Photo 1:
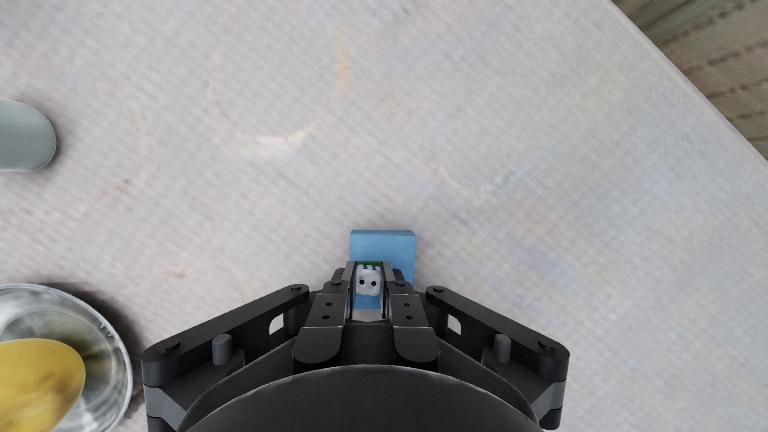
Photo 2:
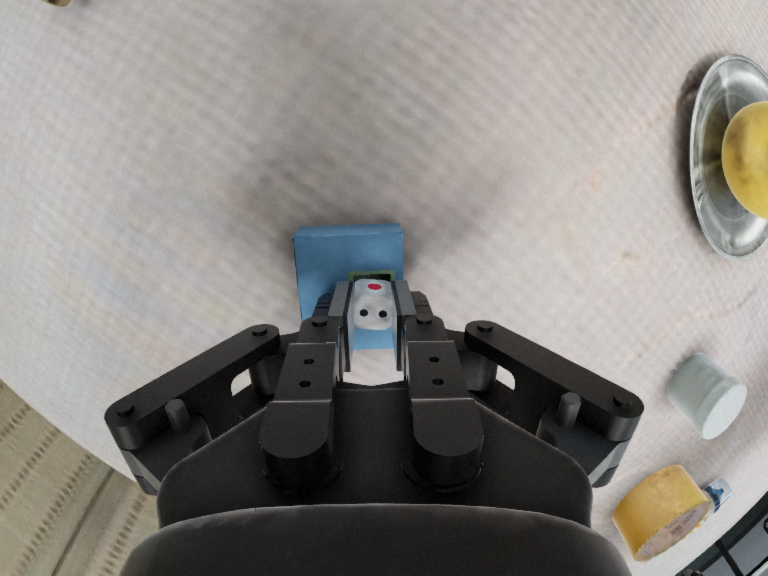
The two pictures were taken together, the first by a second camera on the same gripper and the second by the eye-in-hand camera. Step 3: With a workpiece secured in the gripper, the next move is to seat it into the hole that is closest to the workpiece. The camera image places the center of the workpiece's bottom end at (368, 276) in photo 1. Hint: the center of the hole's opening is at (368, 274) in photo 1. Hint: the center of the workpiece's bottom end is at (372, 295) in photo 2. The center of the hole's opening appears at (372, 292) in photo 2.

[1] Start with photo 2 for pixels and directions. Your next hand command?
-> Tilt the workpiece's back end 6° toward the viewer, pivoting on its leading end. Turn it 6° anticlockwise, as seen from its back end. Then guide it straight in.
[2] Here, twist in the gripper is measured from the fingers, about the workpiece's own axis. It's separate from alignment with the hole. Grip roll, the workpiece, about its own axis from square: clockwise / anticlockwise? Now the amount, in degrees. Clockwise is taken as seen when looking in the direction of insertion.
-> 6° clockwise
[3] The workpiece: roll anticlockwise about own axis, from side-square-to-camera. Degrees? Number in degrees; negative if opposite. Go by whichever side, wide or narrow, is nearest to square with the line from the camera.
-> -6
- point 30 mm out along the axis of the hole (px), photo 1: (367, 293)
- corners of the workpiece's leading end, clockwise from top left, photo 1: (358, 263), (381, 266), (378, 288), (355, 286)
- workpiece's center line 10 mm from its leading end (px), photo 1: (368, 280)
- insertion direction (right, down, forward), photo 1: [-0.04, -0.12, 0.99]
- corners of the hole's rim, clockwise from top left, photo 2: (352, 275), (391, 273), (391, 309), (354, 310)
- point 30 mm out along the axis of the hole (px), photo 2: (373, 323)
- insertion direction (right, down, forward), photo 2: [-0.05, -0.36, 0.93]
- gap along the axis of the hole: 3.2 mm
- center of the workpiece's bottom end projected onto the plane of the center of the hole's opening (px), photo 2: (372, 292)
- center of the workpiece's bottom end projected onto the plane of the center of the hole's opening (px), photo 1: (368, 274)
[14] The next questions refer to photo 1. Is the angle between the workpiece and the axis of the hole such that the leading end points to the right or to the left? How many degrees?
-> 0°
